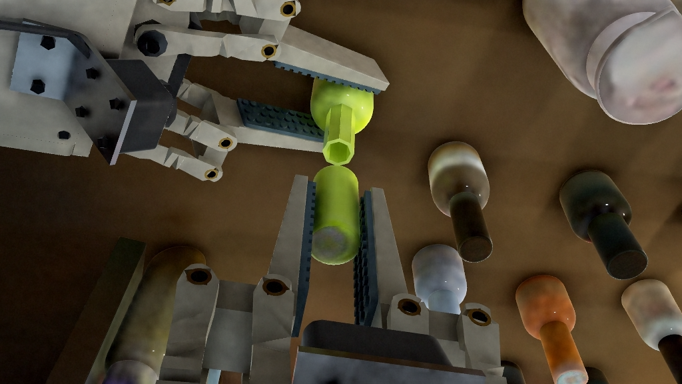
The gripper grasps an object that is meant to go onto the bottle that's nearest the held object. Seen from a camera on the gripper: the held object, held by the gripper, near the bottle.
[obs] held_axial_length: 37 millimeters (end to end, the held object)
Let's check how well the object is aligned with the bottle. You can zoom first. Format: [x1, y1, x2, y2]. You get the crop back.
[280, 70, 460, 250]
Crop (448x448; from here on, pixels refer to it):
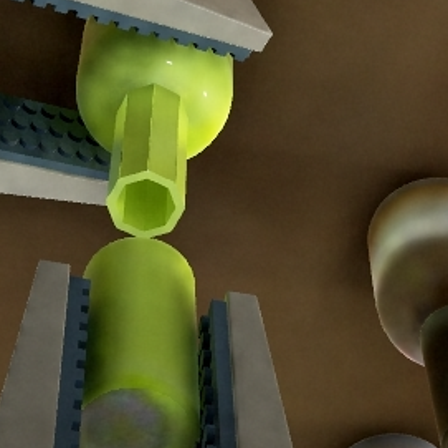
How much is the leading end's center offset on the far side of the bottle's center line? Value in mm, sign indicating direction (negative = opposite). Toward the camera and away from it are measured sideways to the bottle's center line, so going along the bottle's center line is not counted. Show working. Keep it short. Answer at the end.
Leading end at x=138, y=283, bottle at x=145, y=205
Gap along the axis ≈ 26.5 mm
Pushed straight on, it lands at x=144, y=195
Its miss has a component of 9.6 px to the near side
Scale that way ≈ 5.35 px/mm
Offset = 9.6 / 5.35 = 1.8 mm
So: -1.8
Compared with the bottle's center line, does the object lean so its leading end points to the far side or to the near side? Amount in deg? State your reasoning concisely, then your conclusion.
Leading end at x=138, y=283
30 mm back along its center line: x=134, y=404
If it were straight, that would be at x=130, y=405
The difference has a component of 1.5 px to the near side
At about 6.08 px/mm, that's 1.5 / 6.08 = 0.2 mm
Its rear end leans asin(0.2 / 30) = 0° that way
So: 0 degrees
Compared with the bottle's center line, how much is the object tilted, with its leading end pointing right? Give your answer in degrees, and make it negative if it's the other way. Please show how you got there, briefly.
Leading end at x=138, y=283
30 mm back along its center line: x=134, y=404
If it were straight, that would be at x=130, y=405
The difference has a component of 4.1 px right
At about 7.59 px/mm, that's 4.1 / 7.59 = 0.5 mm
Its rear end leans asin(0.5 / 30) = 1° that way, so its leading end points left
So: -1
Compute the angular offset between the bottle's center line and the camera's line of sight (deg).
30
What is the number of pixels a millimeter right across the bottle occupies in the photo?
6.1
